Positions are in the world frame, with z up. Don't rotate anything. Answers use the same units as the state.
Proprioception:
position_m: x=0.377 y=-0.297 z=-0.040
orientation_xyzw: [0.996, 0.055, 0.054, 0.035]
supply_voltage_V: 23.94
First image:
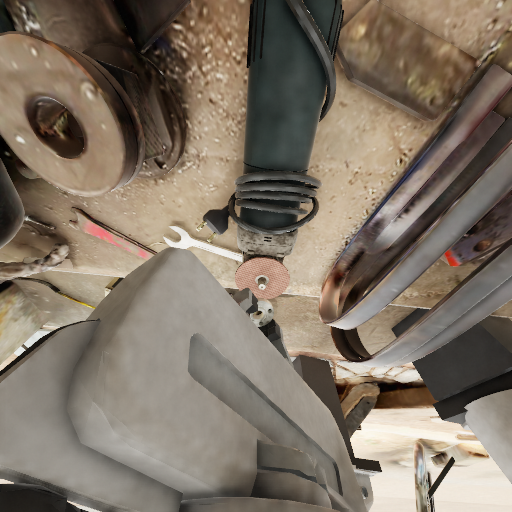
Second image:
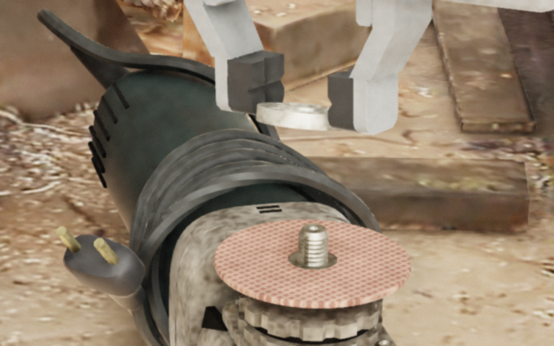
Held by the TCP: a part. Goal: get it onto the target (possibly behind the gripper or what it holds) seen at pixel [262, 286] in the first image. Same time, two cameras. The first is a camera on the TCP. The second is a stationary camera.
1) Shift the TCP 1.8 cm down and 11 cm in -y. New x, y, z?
x=0.377 y=-0.407 z=-0.058
